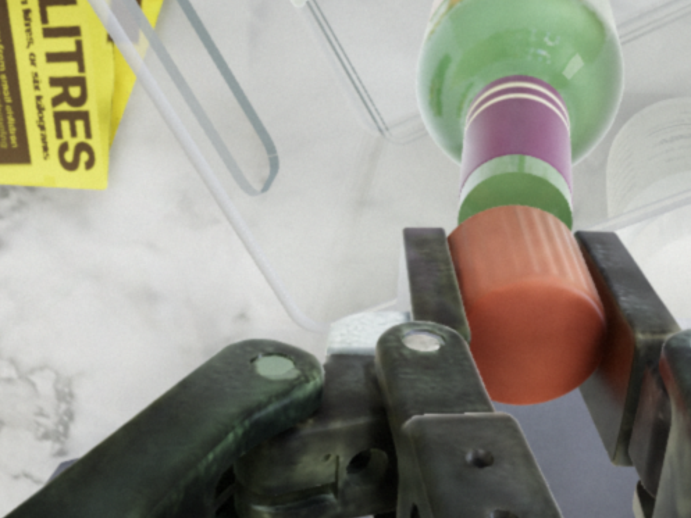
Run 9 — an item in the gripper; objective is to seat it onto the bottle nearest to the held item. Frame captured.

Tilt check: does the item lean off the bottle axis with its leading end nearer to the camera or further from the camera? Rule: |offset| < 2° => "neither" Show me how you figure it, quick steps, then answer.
If it were straight, the item would be seen about 30° from end-on
It's seen about 33° from end-on
Its rear end leans 33 - 30 = 3° further from the camera, so its leading end points nearer to the camera
So: nearer

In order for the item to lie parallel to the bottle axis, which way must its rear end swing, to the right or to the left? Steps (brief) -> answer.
Leading end at [506, 268]
20 mm back along its center line: [526, 339]
If it were straight, that would be at [504, 335]
The difference has a component of 22.3 px to the right
At about 6.9 px/mm, that's 22.3 / 6.9 = 3.2 mm
Its rear end leans asin(3.2 / 20) = 9° that way, so its leading end points to the left
So: left

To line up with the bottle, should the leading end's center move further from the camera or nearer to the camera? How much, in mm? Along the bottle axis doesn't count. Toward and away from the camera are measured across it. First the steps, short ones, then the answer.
Leading end at [506, 268], bottle at [514, 223]
Gap along the axis ≈ 19.5 mm
Pushed straight on, it lands at [508, 214]
Its miss has a component of 8.8 px nearer to the camera
Scale that way ≈ 4.9 px/mm
Offset = 8.8 / 4.9 = 1.8 mm
So: further, 1.8 mm

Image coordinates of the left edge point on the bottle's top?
[456, 222]

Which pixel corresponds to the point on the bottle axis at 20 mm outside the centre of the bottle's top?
[513, 279]

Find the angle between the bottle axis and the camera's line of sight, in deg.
27°
